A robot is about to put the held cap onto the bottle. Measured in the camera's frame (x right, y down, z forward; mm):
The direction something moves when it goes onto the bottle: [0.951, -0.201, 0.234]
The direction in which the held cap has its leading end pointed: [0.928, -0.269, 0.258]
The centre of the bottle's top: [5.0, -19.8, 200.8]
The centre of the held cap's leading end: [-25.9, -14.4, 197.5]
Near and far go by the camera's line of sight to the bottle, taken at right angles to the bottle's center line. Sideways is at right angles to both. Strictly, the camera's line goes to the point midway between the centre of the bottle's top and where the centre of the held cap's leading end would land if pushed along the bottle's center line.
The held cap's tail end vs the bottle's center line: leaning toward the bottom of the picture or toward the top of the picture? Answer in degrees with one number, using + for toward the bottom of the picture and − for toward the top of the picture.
4

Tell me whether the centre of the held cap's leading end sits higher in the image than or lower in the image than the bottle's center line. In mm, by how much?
Higher, 0.8 mm

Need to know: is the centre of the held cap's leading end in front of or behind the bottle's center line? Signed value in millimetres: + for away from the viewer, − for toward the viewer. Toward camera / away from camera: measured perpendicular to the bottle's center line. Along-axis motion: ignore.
4.2

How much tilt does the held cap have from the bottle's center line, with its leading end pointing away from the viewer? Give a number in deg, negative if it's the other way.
2
